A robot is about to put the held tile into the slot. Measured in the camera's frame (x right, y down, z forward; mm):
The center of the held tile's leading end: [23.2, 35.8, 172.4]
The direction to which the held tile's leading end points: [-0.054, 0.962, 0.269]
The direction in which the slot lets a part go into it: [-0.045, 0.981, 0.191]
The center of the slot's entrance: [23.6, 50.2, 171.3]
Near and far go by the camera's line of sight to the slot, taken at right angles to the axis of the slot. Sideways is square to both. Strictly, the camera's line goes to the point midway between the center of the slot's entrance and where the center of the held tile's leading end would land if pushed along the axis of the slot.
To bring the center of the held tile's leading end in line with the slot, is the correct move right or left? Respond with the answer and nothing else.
right
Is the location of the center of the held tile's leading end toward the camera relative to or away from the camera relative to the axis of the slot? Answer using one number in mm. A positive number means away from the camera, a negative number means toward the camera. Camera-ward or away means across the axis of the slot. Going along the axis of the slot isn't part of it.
4
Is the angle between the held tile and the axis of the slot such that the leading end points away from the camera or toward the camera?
away
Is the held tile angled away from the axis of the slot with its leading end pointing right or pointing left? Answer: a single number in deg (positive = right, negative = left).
-1
